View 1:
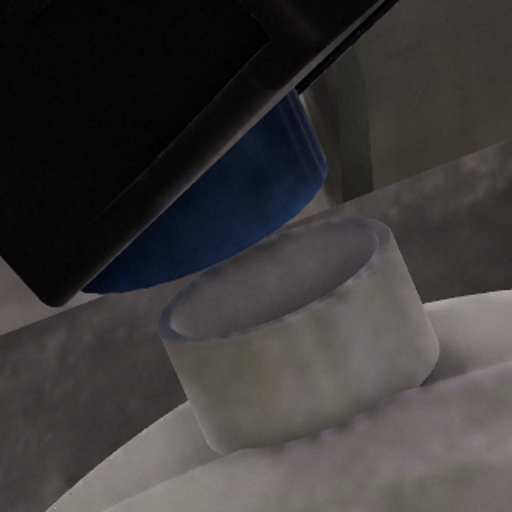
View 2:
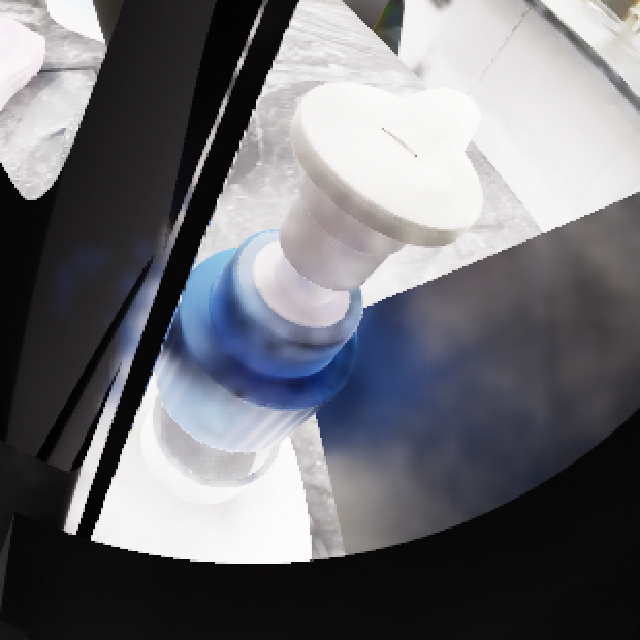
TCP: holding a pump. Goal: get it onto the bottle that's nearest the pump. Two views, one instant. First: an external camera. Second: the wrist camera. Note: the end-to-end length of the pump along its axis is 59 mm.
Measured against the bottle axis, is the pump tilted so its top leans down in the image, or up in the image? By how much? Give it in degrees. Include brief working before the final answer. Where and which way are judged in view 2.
Bottom at [233, 377]
50 mm back along its center line: [366, 191]
If it were straight, that would be at [365, 192]
The difference has a component of 1.7 px up in the image
At about 6.23 px/mm, that's 1.7 / 6.23 = 0.3 mm
Its top leans asin(0.3 / 50) = 0° that way
Answer: 0°

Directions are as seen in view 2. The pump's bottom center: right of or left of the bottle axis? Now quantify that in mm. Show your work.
Bottom at [233, 377], bottle at [219, 422]
Gap along the axis ≈ 7.5 mm
Pushed straight on, it lands at [222, 393]
Its miss has a component of 2.7 px right
Scale that way ≈ 4.95 px/mm
Offset = 2.7 / 4.95 = 0.5 mm
Answer: 0.5 mm right

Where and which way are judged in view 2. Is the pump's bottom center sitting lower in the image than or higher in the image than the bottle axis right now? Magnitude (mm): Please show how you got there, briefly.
Bottom at [233, 377], bottle at [219, 422]
Gap along the axis ≈ 7.5 mm
Pushed straight on, it lands at [222, 393]
Its miss has a component of 29.6 px up in the image
Scale that way ≈ 4.72 px/mm
Offset = 29.6 / 4.72 = 6.3 mm
Answer: 6.3 mm higher
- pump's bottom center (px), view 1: [196, 224]
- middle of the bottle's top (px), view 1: [273, 278]
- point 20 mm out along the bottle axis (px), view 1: [200, 109]
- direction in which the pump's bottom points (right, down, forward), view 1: [0.39, 0.85, 0.36]
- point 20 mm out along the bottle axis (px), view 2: [255, 379]
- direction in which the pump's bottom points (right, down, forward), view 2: [-0.28, 0.52, 0.81]
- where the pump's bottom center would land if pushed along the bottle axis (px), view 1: [224, 286]
